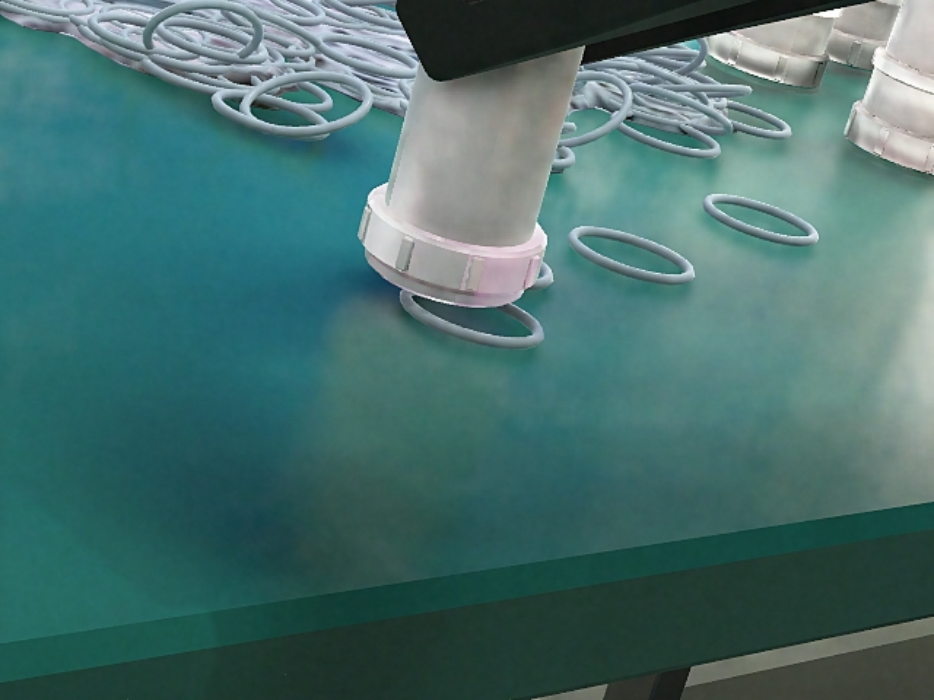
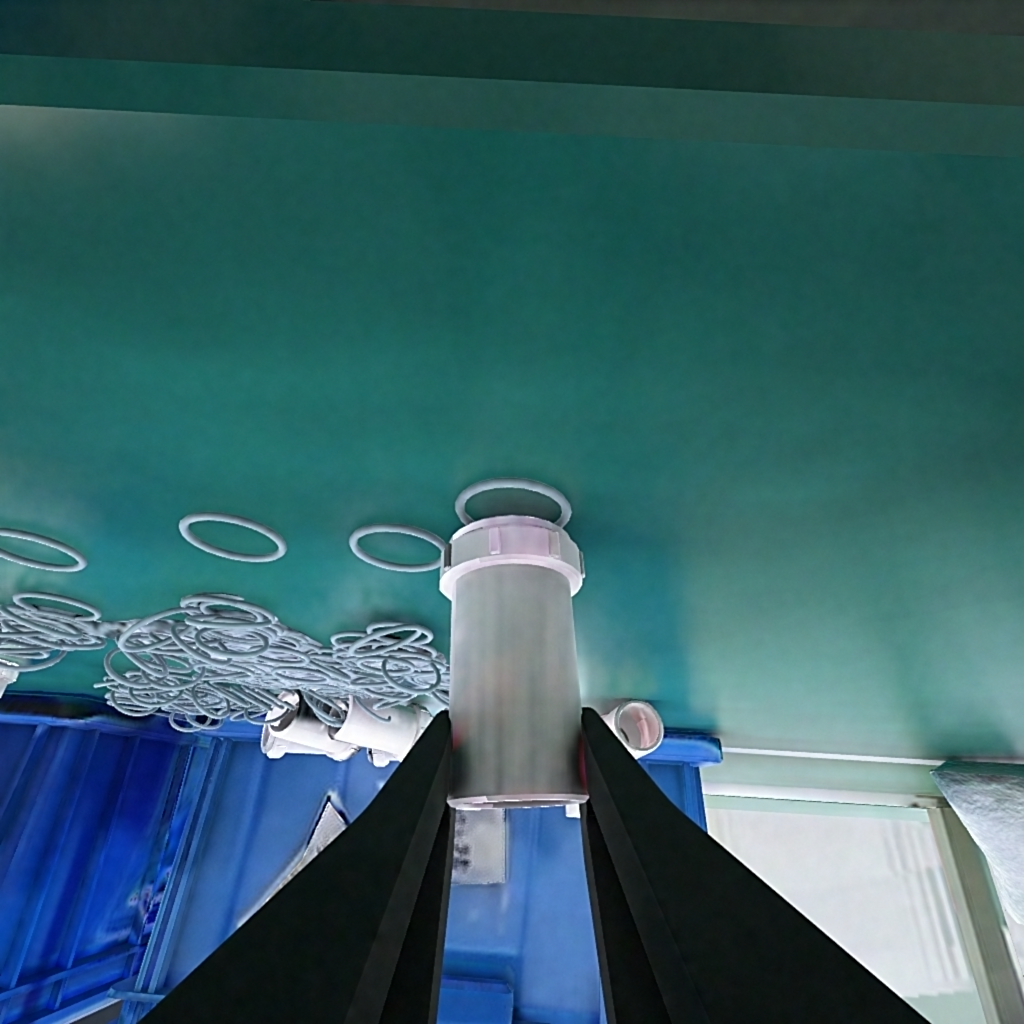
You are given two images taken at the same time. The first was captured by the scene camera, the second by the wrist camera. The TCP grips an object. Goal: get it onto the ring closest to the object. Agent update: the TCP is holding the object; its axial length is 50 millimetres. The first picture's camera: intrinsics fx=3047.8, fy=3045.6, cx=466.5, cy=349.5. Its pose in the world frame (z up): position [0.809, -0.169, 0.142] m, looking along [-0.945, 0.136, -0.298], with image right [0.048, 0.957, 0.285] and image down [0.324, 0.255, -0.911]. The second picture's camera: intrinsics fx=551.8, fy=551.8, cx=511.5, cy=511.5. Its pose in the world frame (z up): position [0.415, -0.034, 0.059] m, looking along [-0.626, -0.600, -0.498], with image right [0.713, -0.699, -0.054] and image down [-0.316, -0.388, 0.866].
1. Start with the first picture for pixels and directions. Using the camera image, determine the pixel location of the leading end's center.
(443, 274)
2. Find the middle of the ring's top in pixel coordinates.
(473, 310)
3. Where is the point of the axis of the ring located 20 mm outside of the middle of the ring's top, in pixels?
(509, 195)
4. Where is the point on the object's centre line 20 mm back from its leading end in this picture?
(473, 161)
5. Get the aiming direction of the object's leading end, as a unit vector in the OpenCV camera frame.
[-0.24, 0.90, 0.37]
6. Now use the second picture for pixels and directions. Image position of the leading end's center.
(509, 544)
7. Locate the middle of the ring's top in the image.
(512, 514)
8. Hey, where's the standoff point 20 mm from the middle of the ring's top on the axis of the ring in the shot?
(507, 606)
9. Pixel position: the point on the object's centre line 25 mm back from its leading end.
(513, 657)
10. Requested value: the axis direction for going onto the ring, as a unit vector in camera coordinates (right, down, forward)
[0.05, -0.87, 0.50]
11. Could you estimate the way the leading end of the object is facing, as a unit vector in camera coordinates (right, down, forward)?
[-0.03, -0.86, 0.51]
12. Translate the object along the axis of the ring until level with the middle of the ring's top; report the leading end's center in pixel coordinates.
(510, 533)
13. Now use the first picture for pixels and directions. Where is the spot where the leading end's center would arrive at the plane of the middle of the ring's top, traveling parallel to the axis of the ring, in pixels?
(438, 289)
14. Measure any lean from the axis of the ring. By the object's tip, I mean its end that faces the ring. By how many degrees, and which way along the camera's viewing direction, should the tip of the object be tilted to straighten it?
4° toward the camera
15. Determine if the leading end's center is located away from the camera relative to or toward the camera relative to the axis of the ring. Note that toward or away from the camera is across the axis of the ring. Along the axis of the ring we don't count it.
Away
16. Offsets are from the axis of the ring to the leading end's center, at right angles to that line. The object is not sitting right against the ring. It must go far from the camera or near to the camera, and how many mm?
Near to the camera, by 5 mm.
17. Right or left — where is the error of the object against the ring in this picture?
Left
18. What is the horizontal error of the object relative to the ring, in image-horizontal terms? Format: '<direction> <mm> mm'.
left 6 mm
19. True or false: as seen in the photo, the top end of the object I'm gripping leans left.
True
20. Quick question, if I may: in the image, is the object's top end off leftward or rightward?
It is off 2° leftward.
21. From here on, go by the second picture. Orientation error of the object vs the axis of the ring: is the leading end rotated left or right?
Left
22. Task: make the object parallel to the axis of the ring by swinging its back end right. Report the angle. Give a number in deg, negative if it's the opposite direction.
-5
